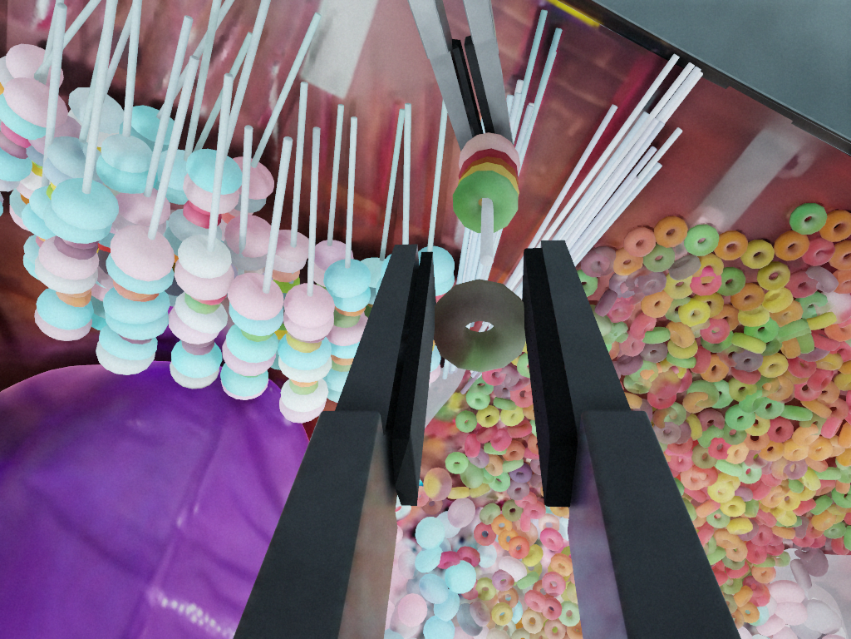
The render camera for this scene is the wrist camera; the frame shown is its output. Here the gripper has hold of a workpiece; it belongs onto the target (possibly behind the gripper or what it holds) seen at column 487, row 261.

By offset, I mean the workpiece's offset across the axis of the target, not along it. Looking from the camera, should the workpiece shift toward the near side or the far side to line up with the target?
Far side

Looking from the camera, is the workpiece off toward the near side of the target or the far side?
Near side

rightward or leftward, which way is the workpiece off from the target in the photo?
leftward

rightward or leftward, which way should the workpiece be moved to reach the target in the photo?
rightward

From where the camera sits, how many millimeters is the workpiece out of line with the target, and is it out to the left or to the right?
2 mm, to the left
